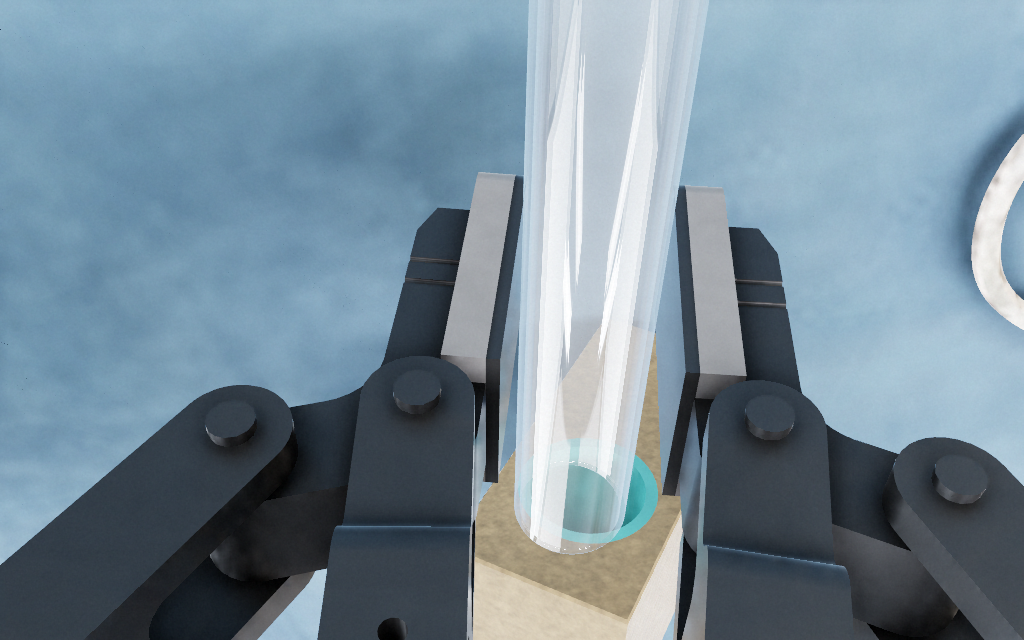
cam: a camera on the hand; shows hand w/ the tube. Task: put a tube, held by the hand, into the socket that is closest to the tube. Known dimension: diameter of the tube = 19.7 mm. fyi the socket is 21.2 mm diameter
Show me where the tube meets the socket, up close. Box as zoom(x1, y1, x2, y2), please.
zoom(290, 50, 880, 640)
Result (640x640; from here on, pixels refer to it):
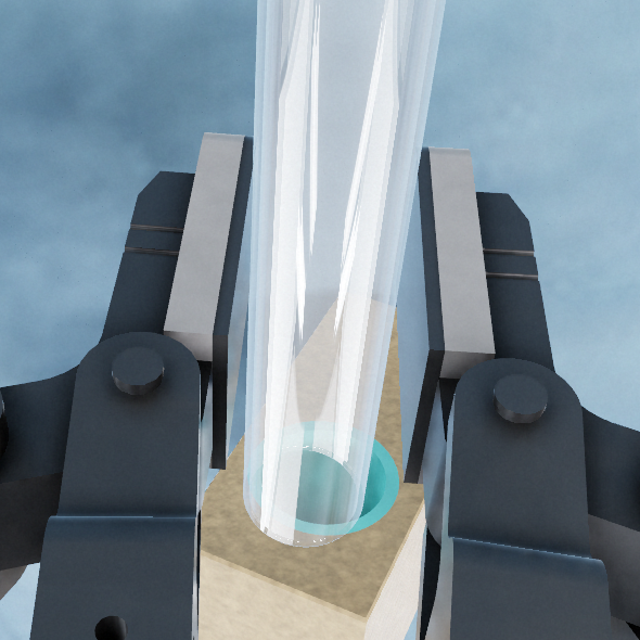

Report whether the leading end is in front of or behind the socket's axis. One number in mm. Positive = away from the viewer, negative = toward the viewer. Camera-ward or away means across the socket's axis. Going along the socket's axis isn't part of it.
-6

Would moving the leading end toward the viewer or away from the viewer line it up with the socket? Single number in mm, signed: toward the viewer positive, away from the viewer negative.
-6

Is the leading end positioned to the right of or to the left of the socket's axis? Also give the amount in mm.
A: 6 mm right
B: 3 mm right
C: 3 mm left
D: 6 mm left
C

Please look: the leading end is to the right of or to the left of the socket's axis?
Left

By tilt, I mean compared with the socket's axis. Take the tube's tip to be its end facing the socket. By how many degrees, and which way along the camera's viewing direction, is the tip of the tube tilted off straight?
7° away from the camera

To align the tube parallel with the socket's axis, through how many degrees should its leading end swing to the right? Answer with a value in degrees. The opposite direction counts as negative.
1
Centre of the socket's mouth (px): (323, 475)
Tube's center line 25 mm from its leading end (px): (312, 400)
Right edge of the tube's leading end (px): (363, 501)
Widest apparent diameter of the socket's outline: 126 px
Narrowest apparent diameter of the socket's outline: 94 px
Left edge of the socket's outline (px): (260, 469)
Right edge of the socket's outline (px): (386, 481)
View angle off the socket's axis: 42°
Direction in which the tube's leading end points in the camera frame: [-0.01, 0.69, 0.72]
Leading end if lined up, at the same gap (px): (323, 468)
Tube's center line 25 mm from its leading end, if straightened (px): (312, 384)
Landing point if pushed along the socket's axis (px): (302, 502)
